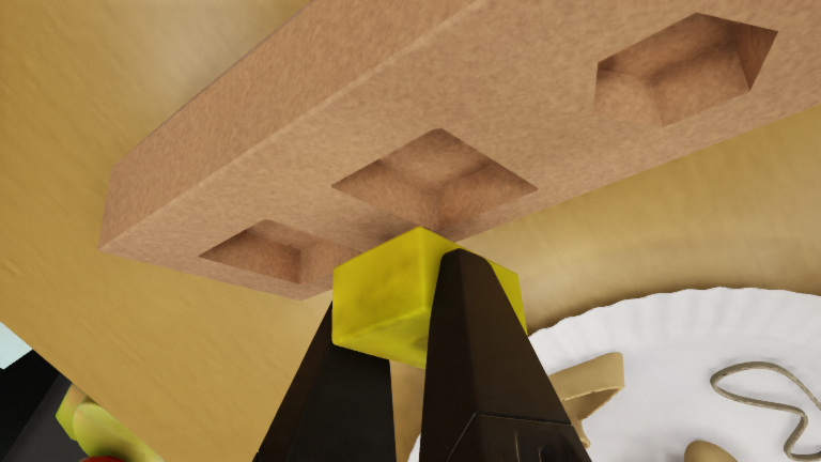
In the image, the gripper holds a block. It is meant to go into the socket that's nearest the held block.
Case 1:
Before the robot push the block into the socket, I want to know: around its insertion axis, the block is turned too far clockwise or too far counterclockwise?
Too far counterclockwise
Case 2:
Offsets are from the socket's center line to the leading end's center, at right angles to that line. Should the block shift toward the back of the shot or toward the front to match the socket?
Toward the front
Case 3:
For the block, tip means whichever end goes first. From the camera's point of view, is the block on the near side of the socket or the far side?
The far side.
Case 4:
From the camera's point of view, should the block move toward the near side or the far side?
Toward the near side.
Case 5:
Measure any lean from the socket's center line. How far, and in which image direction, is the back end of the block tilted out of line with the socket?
3° to the left
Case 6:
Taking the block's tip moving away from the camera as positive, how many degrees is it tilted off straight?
4°
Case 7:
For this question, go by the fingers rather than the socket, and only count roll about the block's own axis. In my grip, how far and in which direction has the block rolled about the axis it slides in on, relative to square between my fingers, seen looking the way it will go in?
3° counterclockwise
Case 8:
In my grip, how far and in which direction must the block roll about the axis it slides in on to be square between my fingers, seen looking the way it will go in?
3° clockwise
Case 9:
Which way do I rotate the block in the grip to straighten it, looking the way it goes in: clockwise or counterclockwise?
clockwise
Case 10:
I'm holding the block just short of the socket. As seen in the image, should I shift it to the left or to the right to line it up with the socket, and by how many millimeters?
To the right, 3.3 mm
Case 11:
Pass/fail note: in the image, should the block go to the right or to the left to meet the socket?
To the right
